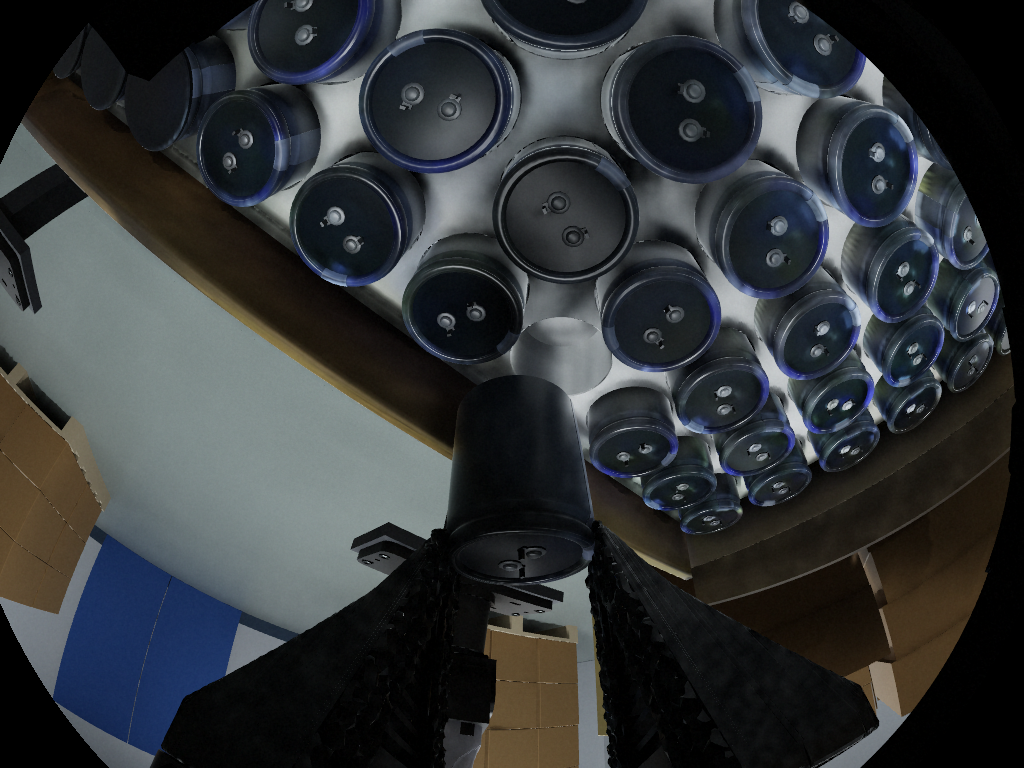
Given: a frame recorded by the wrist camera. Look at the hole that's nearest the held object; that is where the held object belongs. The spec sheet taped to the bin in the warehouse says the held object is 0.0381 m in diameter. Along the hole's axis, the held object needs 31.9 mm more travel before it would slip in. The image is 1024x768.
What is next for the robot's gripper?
Tilt the held object's tail end 7 degrees left and 2 degrees farther from the camera, pivoting on its leading end. Shift the held object 15 mm right and 1 mm farther from the camera. Then push it straight in.
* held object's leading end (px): (516, 417)
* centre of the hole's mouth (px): (561, 360)
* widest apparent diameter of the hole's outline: 101 px
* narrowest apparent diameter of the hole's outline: 78 px
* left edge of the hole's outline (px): (510, 356)
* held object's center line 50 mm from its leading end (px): (522, 563)
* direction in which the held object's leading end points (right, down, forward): [-0.02, -0.66, 0.75]
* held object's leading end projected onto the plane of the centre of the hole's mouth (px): (524, 355)
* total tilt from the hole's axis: 8 degrees
